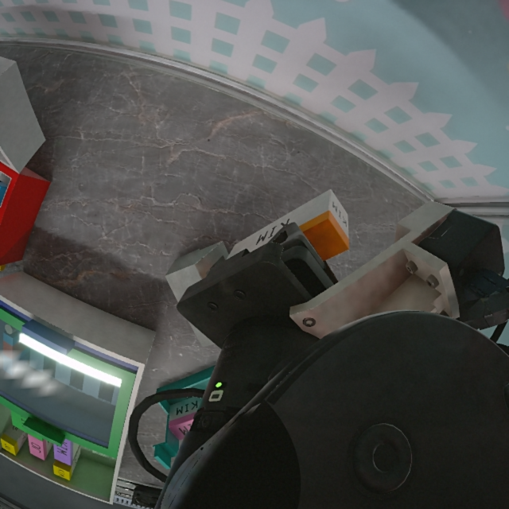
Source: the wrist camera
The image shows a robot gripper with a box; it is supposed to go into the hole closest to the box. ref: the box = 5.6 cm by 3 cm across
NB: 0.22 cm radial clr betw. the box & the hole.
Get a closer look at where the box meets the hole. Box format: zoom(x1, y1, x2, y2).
zoom(150, 150, 360, 360)
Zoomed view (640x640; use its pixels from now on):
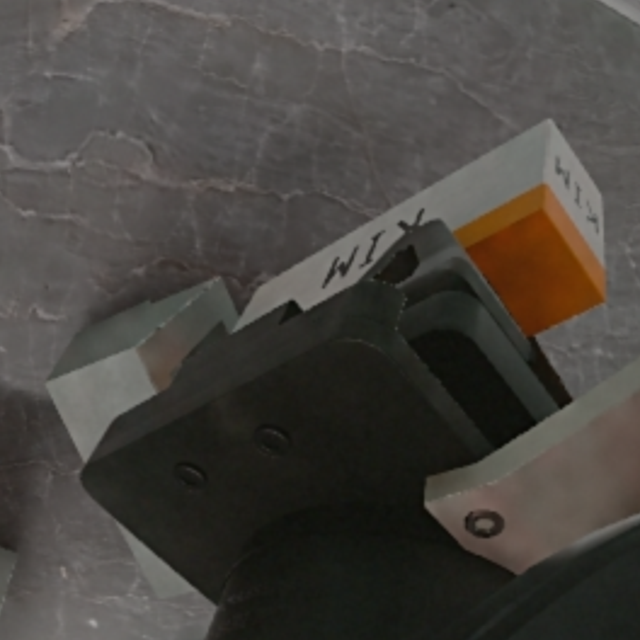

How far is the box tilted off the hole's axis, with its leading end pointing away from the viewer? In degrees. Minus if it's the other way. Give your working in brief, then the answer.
If it were straight, the box would be seen about 72° from end-on
It's seen about 51° from end-on
Its tail end leans 72 - 51 = 21° toward the viewer, so its leading end points away from the viewer
Answer: 21

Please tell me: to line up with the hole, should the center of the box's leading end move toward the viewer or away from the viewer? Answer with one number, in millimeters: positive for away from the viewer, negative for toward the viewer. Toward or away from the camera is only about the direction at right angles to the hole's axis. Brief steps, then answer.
Leading end at (259, 366), hole at (220, 390)
Gap along the axis ≈ 11.9 mm
Pushed straight in, it lands at (227, 377)
Its miss has a component of 11.9 px away from the viewer
Scale that way ≈ 1.08 px/mm
Offset = 11.9 / 1.08 = 11.0 mm
Answer: -11.0

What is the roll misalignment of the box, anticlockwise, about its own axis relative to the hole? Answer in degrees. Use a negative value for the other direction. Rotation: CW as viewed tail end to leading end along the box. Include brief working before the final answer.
Across its leading end, its midline runs from (229, 334) to (287, 396)
Matched to the hole, that would run from (234, 328) to (283, 402)
So it's rolled about 15° anticlockwise
Answer: 15

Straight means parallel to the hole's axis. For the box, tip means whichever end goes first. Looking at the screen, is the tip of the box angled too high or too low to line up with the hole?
Too low

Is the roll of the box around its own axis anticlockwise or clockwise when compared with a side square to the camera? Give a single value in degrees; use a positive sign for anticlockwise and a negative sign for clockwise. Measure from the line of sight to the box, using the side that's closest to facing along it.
24

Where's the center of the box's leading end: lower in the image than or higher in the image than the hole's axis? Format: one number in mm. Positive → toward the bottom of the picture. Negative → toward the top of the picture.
-3.2

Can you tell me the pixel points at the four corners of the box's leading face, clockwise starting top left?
(257, 287), (310, 346), (261, 454), (197, 389)

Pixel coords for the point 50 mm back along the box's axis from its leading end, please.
(373, 307)

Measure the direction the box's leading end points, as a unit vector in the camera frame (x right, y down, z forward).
[-0.73, 0.39, 0.56]

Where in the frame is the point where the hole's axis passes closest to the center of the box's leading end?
(252, 378)

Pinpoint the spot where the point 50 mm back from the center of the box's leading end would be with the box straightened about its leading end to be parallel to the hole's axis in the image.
(398, 314)
